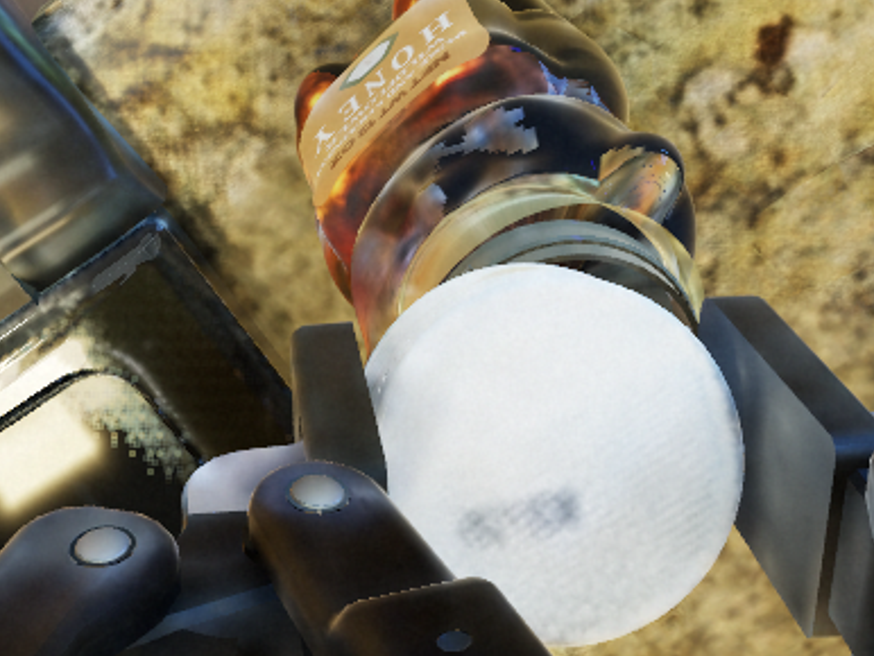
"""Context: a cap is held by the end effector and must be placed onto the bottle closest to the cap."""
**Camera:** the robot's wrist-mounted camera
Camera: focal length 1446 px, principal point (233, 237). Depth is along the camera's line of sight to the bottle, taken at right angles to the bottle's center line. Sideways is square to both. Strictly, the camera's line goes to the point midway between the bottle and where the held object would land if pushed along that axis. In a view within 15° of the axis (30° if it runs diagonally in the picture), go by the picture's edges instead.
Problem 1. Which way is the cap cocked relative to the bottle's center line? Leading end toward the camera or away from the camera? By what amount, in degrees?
17 deg away
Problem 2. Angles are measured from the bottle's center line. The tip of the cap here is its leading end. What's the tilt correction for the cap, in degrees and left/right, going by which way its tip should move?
8° right
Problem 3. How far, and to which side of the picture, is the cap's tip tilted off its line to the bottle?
8° to the left
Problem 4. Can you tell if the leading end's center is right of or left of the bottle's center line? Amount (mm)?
8.2 mm left
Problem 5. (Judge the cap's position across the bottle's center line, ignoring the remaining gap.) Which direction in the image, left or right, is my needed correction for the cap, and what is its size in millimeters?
Right, 8.2 mm
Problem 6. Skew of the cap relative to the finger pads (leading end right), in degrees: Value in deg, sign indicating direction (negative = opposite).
0
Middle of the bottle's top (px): (572, 377)
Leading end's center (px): (523, 435)
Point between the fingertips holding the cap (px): (524, 375)
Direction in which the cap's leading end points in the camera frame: [0.00, -0.02, 1.00]
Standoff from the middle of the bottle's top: 10.0 mm
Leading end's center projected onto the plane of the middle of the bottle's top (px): (508, 398)
